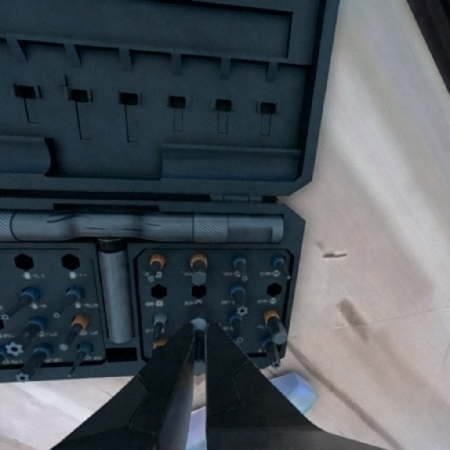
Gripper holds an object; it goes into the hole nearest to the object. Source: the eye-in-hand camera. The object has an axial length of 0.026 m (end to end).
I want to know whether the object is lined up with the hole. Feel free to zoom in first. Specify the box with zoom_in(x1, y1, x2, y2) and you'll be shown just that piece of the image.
zoom_in(150, 260, 270, 380)
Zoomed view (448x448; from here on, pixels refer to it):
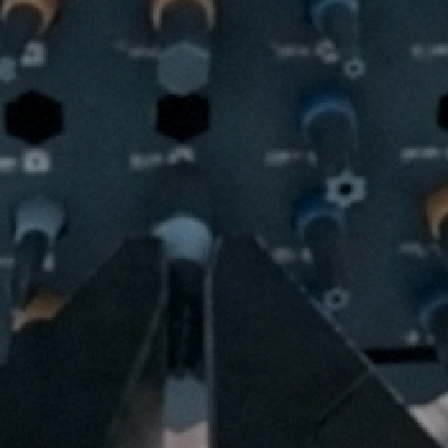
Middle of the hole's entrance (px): (182, 115)
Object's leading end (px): (182, 180)
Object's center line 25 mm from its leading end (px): (180, 366)
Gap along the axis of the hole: 8.6 mm
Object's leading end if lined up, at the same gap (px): (182, 158)
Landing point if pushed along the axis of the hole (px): (183, 136)

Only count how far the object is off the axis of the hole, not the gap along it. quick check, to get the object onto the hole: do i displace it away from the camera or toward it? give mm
toward the camera, 3.0 mm

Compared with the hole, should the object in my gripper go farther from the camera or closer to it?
It should go closer to the camera.

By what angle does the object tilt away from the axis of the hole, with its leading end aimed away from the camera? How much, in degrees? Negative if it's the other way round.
-1.0
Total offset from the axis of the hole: 3.0 mm
